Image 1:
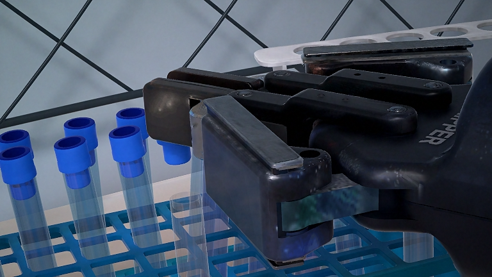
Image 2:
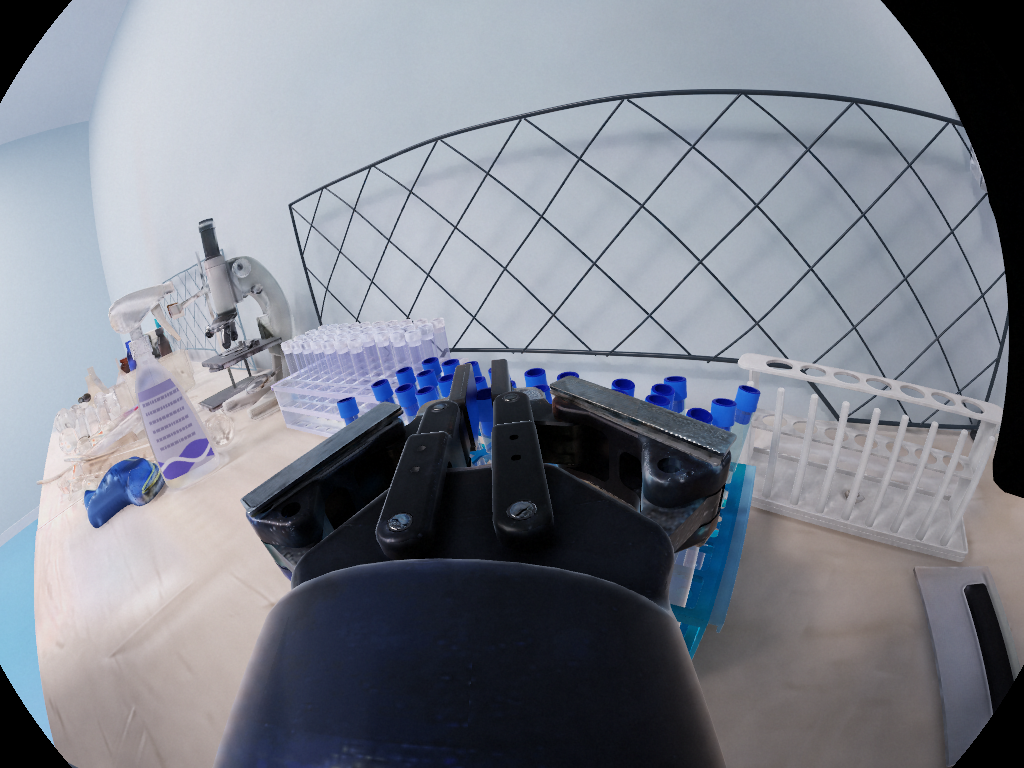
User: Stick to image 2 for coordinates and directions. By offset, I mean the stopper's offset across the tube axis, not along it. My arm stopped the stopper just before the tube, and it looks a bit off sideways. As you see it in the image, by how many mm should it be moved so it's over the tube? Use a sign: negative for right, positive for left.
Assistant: +4.1 mm
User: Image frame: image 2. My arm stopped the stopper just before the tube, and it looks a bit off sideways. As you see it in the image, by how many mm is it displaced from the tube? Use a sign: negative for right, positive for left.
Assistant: -4.1 mm
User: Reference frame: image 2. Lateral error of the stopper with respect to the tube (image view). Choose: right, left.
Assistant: Right
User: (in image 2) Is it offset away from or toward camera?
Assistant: Away
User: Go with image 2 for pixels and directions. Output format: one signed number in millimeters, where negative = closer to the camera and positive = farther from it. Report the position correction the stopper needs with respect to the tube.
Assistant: -4.1
